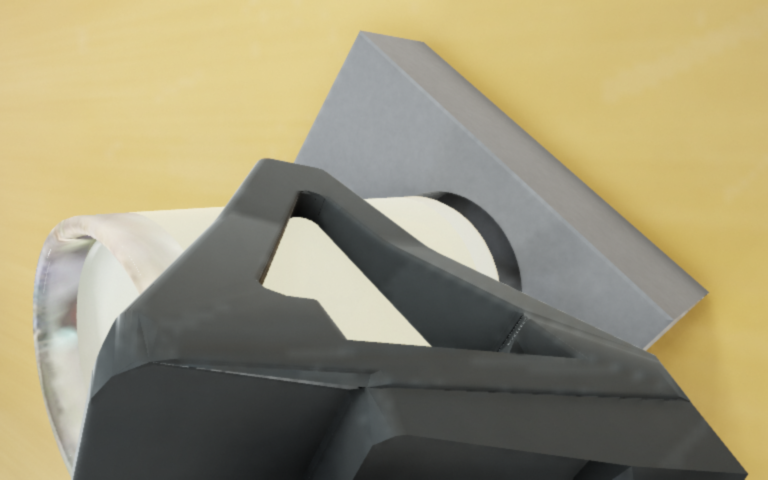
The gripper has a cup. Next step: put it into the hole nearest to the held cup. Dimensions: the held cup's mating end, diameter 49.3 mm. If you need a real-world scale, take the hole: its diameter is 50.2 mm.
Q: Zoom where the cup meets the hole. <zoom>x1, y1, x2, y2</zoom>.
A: <zoom>290, 40, 620, 370</zoom>
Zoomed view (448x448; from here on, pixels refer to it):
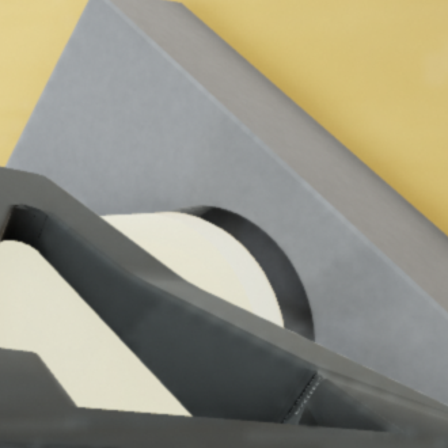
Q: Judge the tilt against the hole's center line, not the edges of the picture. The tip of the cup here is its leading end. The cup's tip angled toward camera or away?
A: toward
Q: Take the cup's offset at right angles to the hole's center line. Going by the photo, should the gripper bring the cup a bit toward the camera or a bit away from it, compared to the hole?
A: A bit away from the camera, 2.8 mm.
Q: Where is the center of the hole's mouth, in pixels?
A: (203, 328)
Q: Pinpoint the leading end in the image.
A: (185, 334)
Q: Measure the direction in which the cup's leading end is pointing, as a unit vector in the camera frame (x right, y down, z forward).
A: [0.67, -0.13, 0.73]
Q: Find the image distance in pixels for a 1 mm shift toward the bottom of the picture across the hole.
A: 4.9
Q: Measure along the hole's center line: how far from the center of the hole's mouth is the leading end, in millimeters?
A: 9.8 mm
